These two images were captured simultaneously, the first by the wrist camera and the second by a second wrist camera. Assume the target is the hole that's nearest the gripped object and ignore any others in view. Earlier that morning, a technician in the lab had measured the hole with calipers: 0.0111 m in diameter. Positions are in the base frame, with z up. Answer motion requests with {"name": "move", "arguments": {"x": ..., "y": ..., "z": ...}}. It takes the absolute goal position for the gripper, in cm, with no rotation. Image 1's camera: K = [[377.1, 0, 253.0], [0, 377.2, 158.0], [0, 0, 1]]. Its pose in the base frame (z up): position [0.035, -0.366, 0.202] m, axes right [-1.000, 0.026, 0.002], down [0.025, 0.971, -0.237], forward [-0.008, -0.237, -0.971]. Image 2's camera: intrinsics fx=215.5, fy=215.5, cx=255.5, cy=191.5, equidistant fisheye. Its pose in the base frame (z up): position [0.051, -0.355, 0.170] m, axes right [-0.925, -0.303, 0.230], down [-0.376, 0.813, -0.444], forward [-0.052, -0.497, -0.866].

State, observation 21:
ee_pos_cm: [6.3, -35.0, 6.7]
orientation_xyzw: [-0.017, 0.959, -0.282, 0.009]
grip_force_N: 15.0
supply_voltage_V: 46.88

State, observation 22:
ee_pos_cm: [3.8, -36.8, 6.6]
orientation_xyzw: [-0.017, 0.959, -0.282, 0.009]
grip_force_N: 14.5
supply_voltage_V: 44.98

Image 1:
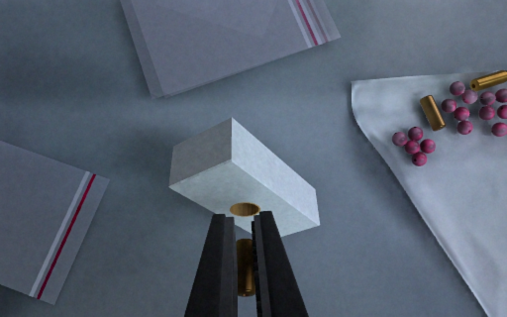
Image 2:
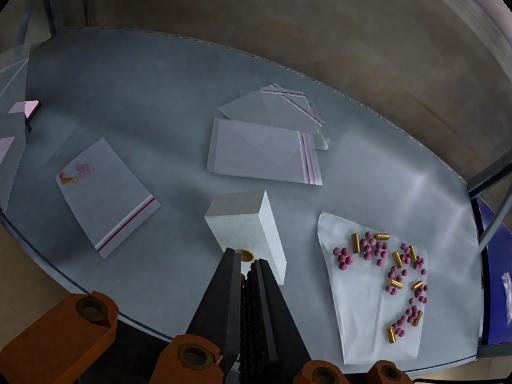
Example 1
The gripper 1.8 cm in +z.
{"name": "move", "arguments": {"x": 3.8, "y": -36.8, "z": 8.4}}

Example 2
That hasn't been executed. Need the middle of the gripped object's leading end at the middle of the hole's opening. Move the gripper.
{"name": "move", "arguments": {"x": 3.8, "y": -38.0, "z": 5.7}}
